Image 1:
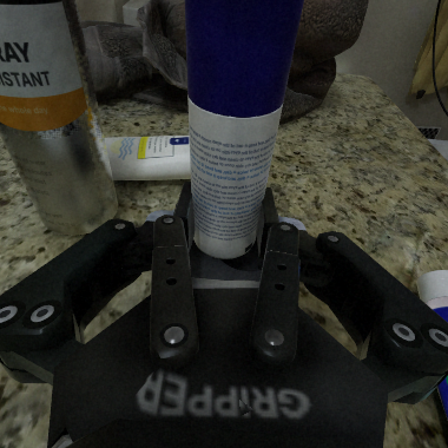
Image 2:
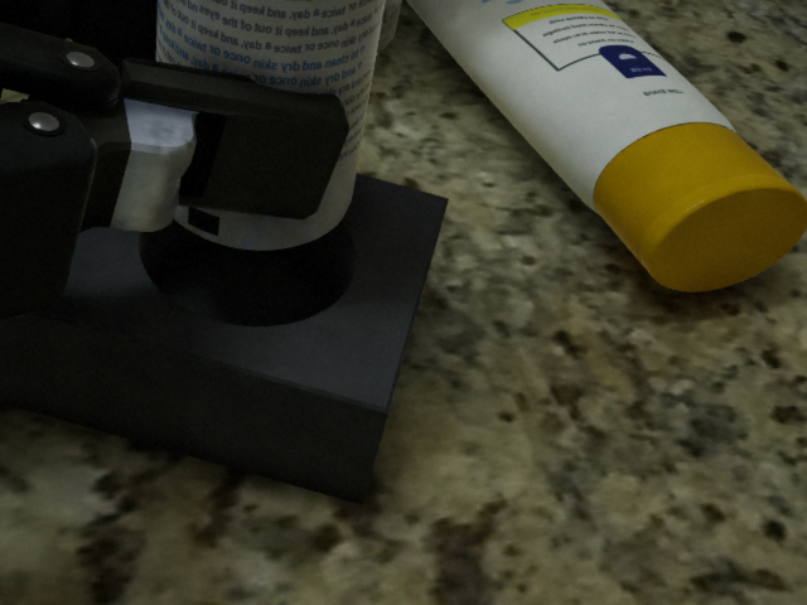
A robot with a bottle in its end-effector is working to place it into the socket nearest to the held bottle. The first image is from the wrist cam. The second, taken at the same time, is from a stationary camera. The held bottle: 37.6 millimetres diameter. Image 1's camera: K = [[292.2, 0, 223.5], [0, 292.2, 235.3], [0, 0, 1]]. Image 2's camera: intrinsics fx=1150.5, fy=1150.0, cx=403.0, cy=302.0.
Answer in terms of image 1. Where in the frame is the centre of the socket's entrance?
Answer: (245, 244)
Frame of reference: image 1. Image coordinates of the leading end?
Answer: (224, 237)
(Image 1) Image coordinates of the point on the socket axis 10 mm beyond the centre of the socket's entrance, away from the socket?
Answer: (248, 232)
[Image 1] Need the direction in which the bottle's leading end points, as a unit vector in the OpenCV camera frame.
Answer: [-0.06, 0.67, 0.74]
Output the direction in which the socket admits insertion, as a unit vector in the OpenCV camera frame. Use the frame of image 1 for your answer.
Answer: [-0.11, 0.67, 0.73]
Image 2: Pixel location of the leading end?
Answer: (252, 196)
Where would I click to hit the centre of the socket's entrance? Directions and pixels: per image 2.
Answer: (249, 247)
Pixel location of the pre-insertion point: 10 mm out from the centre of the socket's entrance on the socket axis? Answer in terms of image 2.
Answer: (254, 206)
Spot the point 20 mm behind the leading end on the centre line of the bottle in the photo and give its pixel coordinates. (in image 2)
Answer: (261, 107)
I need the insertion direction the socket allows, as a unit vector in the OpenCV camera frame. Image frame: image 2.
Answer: [-0.18, 0.70, 0.69]
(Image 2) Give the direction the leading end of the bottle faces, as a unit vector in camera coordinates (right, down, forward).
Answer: [-0.16, 0.74, 0.66]
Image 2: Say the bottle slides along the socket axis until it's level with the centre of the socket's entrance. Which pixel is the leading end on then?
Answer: (252, 199)
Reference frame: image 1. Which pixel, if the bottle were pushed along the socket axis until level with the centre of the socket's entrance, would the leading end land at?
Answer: (223, 238)
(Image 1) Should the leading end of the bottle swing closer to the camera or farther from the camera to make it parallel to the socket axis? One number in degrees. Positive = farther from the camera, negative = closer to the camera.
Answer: -0.6
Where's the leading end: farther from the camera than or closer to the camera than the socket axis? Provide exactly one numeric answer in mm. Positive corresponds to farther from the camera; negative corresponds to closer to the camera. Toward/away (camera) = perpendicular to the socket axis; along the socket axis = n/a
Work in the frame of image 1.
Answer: 1.2
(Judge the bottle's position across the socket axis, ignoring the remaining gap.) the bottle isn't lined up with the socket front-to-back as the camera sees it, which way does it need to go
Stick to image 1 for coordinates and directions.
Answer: forward, toward the camera
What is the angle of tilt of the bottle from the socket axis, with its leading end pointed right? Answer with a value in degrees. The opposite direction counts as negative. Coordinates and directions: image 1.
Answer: 3.1
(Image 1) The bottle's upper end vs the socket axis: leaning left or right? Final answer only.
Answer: left
